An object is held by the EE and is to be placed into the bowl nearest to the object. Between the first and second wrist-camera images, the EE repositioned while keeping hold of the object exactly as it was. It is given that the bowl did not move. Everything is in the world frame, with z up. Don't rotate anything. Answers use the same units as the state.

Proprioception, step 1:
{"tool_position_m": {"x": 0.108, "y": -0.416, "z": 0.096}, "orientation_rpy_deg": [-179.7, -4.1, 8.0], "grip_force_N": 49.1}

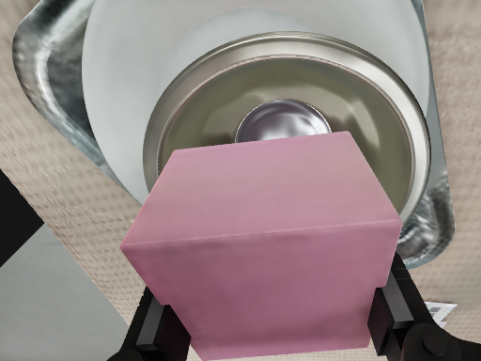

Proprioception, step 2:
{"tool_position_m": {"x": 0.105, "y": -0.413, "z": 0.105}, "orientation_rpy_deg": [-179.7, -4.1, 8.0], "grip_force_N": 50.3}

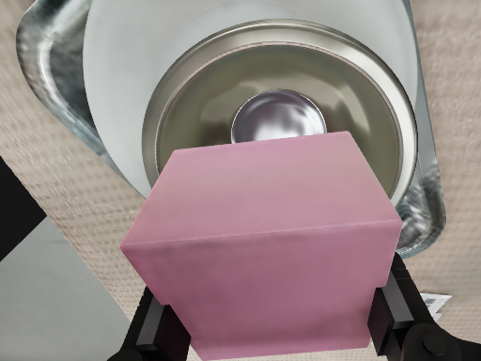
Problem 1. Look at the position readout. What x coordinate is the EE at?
0.105

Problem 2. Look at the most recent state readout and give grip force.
50.3 N
